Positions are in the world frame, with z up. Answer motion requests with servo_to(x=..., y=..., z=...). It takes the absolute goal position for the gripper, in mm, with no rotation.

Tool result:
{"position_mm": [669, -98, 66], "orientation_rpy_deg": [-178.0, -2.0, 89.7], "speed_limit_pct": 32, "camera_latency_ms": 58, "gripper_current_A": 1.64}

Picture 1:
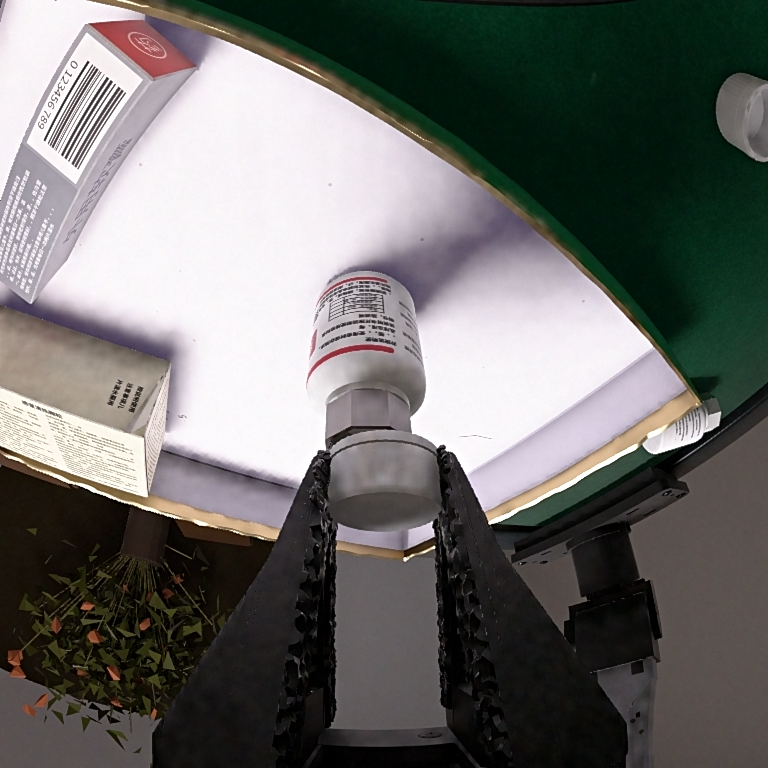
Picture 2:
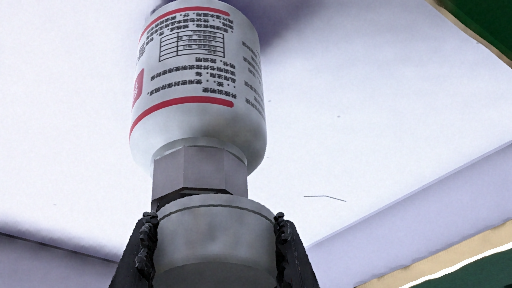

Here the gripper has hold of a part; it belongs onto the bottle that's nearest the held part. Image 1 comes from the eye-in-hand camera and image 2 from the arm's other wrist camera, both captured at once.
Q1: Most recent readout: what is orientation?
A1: [-178.0, -2.0, 89.7]
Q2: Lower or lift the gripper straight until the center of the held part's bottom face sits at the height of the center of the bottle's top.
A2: servo_to(x=669, y=-98, z=63)
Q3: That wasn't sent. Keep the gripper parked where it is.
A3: servo_to(x=669, y=-98, z=66)
